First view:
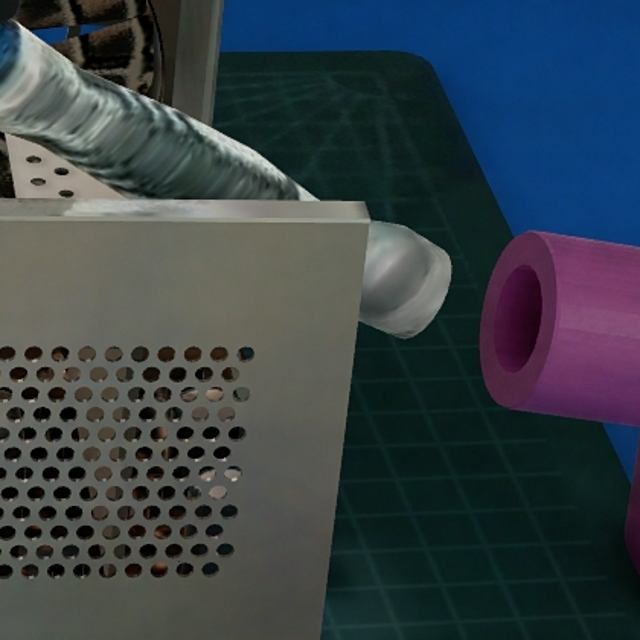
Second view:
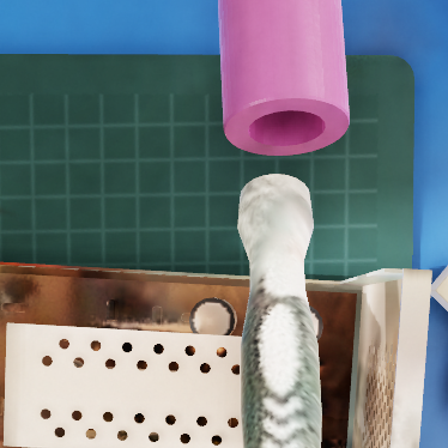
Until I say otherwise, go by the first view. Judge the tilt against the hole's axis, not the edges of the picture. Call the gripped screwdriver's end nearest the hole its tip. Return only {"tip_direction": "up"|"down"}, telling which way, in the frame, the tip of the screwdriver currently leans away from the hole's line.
{"tip_direction": "down"}
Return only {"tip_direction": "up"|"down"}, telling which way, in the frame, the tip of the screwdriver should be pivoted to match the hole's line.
{"tip_direction": "up"}
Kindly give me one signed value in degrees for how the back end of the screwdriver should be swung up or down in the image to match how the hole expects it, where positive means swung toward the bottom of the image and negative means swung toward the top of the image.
+16°
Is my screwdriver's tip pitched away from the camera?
Yes.
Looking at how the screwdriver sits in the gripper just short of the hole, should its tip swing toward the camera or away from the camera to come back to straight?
Its tip should swing 7° toward the camera.
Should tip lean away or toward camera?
toward
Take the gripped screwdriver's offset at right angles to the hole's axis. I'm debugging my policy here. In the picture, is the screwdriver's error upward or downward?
Upward
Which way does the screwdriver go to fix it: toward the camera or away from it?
Toward the camera, 3 mm.
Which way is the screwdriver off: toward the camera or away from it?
Away from the camera, 3 mm.
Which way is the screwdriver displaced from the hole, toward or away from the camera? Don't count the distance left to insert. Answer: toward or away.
away
